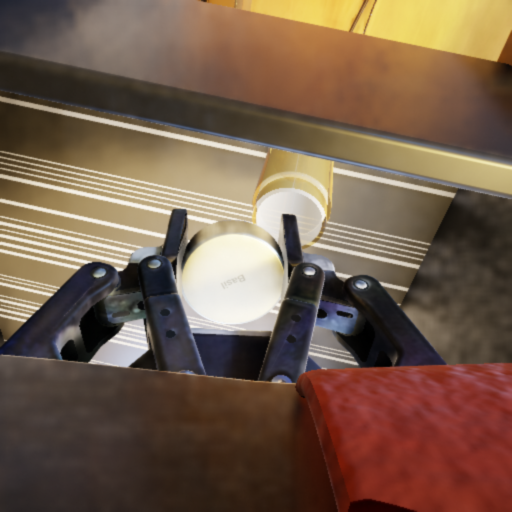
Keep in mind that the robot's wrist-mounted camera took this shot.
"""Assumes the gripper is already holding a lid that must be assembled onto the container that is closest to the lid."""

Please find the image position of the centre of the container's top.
(290, 209)

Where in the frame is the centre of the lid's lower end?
(232, 266)

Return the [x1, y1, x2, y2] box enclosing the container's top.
[252, 174, 329, 240]

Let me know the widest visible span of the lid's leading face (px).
102 px

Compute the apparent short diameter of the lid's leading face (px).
89 px

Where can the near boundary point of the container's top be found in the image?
(300, 175)

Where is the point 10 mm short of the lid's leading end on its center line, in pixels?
(233, 277)

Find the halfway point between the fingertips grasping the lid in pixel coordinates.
(234, 225)

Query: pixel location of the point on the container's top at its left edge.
(253, 200)

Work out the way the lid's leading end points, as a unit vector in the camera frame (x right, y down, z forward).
[-0.05, -0.46, 0.89]

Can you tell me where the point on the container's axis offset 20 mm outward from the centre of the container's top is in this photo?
(287, 229)

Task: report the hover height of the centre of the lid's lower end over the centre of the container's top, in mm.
60.7 mm

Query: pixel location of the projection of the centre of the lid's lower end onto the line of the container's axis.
(277, 281)

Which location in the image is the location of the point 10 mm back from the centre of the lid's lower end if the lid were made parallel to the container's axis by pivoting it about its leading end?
(228, 280)

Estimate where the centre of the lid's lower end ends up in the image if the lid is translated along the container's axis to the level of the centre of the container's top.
(254, 196)

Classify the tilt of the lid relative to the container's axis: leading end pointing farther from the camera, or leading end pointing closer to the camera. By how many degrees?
farther, 12°

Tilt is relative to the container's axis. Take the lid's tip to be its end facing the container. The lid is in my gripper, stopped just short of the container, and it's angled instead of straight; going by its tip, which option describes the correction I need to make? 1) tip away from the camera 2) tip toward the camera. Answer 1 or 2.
2

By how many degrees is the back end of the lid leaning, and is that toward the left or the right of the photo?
10°, toward the right.

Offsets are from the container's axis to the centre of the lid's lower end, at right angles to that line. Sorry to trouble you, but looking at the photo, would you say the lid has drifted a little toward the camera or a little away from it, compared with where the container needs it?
toward
